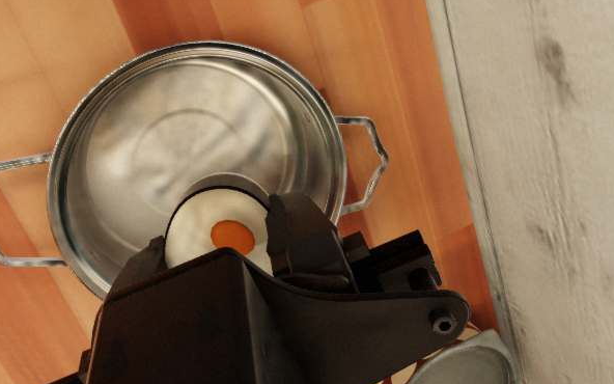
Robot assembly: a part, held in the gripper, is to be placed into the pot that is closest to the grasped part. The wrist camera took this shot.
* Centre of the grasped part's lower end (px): (231, 232)
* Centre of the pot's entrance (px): (208, 193)
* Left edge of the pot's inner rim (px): (52, 215)
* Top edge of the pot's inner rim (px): (198, 44)
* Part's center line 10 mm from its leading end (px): (229, 241)
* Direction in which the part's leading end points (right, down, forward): [-0.10, -0.23, 0.97]
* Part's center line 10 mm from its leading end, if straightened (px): (239, 245)
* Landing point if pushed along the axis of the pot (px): (215, 208)
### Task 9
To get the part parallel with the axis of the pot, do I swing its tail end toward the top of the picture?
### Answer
No
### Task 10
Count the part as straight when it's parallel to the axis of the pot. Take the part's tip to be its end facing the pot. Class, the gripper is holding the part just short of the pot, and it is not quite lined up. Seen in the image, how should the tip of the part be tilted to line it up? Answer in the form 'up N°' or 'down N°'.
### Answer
up 8.8°
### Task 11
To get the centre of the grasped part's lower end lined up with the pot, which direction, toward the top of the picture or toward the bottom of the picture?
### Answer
Up
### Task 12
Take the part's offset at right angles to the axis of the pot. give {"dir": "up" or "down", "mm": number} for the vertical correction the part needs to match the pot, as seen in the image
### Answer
{"dir": "up", "mm": 5.7}
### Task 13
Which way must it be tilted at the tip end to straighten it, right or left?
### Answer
left
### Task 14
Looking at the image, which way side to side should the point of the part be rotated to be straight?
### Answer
Left
